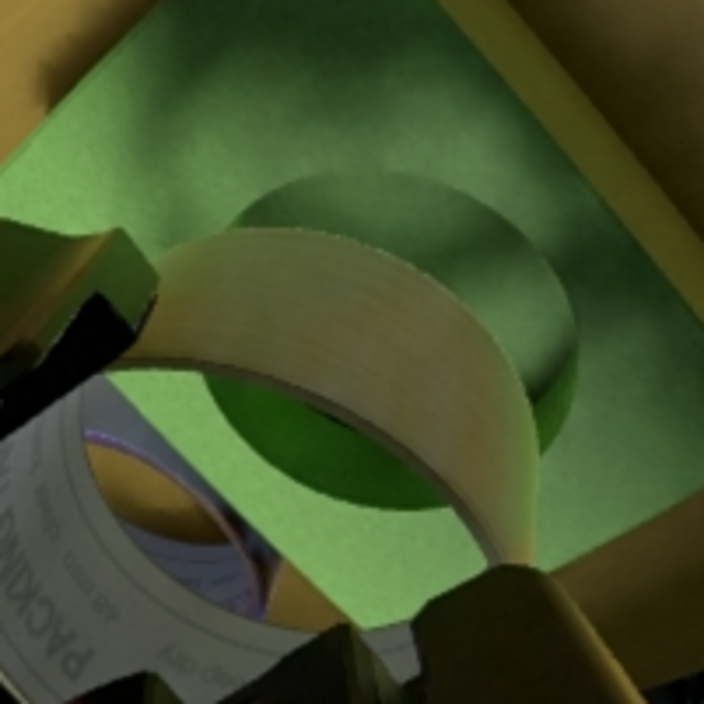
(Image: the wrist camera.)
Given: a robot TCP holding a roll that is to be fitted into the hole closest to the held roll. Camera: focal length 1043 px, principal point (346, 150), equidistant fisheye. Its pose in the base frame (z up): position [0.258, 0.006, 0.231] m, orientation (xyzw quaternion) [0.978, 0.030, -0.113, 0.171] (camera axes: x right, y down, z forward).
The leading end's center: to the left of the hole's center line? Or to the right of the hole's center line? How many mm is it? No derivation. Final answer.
left, 6.8 mm
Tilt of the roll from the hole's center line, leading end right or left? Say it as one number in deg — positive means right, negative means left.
-1
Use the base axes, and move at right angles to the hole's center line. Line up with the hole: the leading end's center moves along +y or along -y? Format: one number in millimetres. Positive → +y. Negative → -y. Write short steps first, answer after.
Move right ≈ 6.8 mm, along [0.95, -0.32, 0.00]
Move to the far side ≈ 5.7 mm, along [-0.32, -0.95, 0.00]
y: 6.8 × -0.32 + 5.7 × -0.95 = -7.6 mm
So: -7.6
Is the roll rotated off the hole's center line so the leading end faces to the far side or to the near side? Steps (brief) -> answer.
If it were straight, the roll would be seen about 40° from end-on
It's seen about 34° from end-on
Its rear end leans 40 - 34 = 6° to the near side, so its leading end points to the far side
So: far side
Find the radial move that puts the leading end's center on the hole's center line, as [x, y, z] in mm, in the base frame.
[4.6, -7.6, 0.0]
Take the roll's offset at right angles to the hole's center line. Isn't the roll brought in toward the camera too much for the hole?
Yes
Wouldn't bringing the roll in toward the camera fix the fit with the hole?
No
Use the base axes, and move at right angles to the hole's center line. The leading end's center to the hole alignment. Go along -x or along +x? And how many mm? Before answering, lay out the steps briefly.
Move right ≈ 6.8 mm, along [0.95, -0.32, 0.00]
Move to the far side ≈ 5.7 mm, along [-0.32, -0.95, 0.00]
x: 6.8 × 0.95 + 5.7 × -0.32 = 4.6 mm
So: +x, 4.6 mm
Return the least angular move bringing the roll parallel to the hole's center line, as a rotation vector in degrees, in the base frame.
[5, -2, 0]
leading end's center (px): (293, 456)
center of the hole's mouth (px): (379, 355)
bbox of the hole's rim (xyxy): [192, 169, 578, 510]
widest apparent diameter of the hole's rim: 394 px
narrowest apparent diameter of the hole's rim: 332 px
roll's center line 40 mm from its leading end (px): (221, 606)
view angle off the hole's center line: 33°
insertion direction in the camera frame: [0.23, -0.33, 0.92]
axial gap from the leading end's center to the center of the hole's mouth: 47.6 mm
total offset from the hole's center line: 8.9 mm
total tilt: 5°
